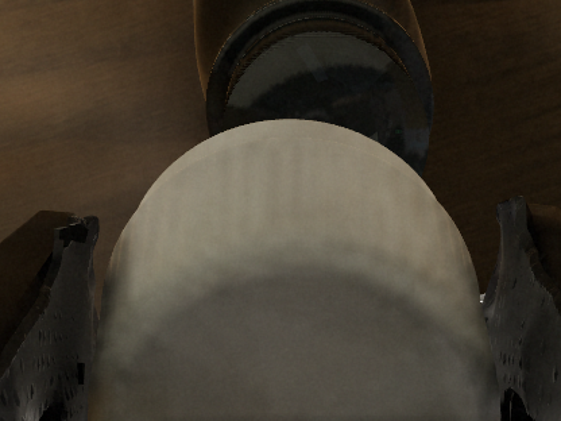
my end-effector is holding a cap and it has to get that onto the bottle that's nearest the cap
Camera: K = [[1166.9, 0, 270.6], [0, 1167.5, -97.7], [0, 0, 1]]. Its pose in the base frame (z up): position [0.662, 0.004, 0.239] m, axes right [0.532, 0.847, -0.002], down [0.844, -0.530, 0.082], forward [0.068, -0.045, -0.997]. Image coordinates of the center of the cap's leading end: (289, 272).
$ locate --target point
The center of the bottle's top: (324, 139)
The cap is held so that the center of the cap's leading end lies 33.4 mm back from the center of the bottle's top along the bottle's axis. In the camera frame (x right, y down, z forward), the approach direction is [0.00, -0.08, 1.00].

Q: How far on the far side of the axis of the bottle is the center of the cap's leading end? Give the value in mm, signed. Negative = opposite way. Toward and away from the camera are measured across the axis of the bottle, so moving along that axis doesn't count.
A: 1.6
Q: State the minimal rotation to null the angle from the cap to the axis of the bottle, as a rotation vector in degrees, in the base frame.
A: [-4, -7, 0]
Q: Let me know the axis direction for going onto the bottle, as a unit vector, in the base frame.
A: [0.00, 0.00, -1.00]
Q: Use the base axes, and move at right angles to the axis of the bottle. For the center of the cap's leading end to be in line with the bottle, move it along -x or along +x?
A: +x
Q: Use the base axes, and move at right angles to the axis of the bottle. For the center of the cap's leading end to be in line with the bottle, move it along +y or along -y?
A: +y
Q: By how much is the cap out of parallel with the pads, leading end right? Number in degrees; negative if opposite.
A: -1
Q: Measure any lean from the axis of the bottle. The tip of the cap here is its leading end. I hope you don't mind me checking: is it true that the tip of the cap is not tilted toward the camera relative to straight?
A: No
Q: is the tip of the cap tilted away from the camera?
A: no
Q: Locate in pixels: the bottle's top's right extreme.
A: (429, 130)
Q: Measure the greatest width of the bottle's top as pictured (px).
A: 210
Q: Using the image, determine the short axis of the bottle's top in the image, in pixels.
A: 201
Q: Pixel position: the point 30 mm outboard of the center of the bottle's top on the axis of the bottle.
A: (339, 235)
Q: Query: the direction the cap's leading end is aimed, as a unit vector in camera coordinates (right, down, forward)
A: [0.00, -0.22, 0.98]
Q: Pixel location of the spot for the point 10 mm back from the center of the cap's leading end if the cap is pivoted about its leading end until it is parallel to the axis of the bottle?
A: (290, 322)
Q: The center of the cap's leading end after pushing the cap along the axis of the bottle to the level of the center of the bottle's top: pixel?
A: (285, 157)
